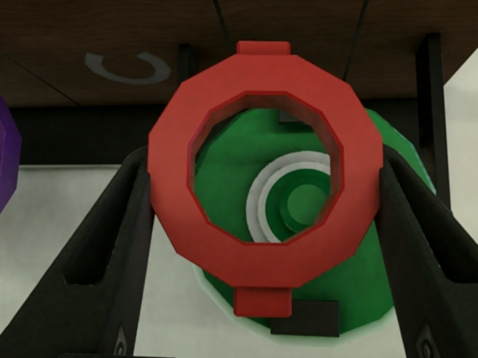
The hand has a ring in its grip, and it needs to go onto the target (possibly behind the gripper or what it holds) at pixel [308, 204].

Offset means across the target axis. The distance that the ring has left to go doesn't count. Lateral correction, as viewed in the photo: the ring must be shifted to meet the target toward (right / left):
Right
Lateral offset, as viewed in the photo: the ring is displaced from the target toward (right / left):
Left
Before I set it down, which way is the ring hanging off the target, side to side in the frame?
Left
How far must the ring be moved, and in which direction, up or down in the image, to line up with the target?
6 mm down
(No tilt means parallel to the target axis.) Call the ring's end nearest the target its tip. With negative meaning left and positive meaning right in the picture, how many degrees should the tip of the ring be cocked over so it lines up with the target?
8°
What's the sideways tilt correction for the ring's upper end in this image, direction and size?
Left, 8°
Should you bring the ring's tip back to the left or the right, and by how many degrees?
The right, 8°
